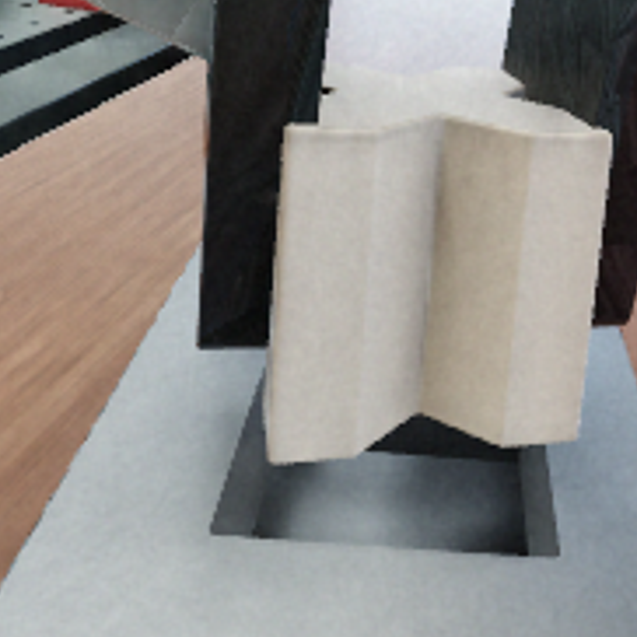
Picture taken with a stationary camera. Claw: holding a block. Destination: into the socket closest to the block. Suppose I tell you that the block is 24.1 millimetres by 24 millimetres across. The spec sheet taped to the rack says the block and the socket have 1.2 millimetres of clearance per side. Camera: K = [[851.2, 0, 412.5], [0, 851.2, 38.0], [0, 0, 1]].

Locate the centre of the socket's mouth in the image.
[395, 423]

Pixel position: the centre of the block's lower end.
[399, 368]

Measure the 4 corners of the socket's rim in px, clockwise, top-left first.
[277, 325], [531, 343], [562, 562], [206, 534]

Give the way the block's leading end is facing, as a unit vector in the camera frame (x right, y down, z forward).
[-0.08, 0.98, 0.16]

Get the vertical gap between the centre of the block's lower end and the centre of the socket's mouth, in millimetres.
5.4

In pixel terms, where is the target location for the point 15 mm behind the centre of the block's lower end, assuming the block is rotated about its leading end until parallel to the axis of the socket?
[407, 213]

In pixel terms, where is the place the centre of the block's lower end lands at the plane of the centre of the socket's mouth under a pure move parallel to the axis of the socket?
[396, 420]

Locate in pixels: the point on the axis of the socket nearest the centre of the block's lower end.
[398, 371]

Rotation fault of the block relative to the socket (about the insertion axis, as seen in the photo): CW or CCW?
CCW

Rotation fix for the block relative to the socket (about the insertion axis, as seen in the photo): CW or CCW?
CW

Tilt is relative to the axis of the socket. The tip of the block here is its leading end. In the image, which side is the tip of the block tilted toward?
Left

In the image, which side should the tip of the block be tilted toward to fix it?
Right

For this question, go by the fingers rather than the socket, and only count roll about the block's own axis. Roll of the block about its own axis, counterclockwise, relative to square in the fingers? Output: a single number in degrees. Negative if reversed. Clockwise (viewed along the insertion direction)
-1

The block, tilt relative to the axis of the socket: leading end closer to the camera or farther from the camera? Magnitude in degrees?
7 deg closer

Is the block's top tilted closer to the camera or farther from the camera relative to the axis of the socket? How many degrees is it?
7 deg farther
